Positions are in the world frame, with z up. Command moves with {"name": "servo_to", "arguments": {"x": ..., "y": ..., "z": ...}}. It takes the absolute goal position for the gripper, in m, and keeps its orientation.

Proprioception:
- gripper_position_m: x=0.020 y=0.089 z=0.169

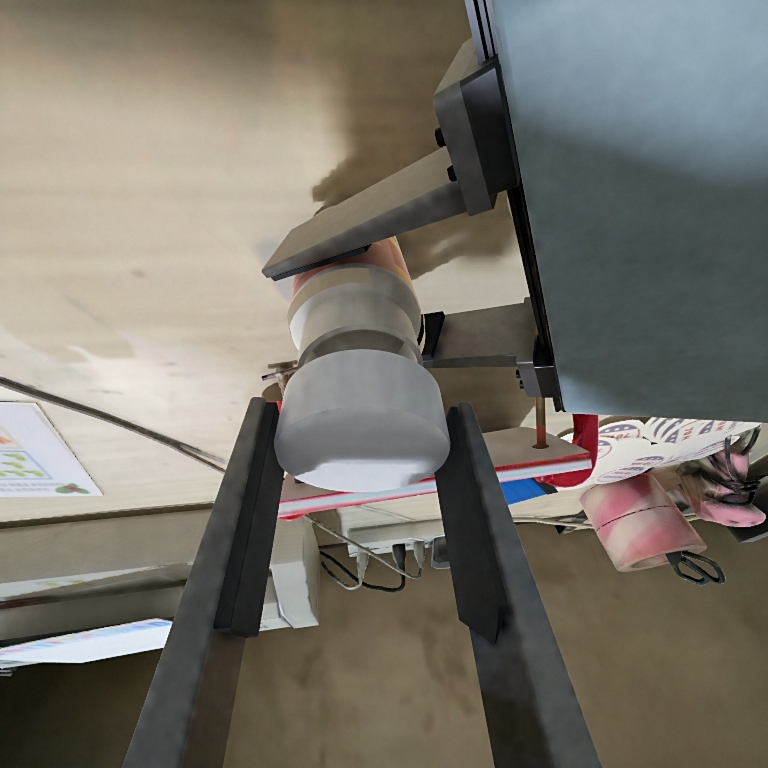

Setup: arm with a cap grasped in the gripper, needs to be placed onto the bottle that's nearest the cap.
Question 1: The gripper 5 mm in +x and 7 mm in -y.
{"name": "servo_to", "arguments": {"x": 0.025, "y": 0.082, "z": 0.169}}
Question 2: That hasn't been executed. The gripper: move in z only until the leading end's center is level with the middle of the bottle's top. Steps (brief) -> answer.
Now at x=0.020 y=0.089 z=0.169
Move by x=0.000 y=0.000 z=-0.014
x: 0.020 + 0.000 = 0.020
y: 0.089 + 0.000 = 0.089
z: 0.169 - 0.014 = 0.155
Final answer: {"name": "servo_to", "arguments": {"x": 0.020, "y": 0.089, "z": 0.155}}
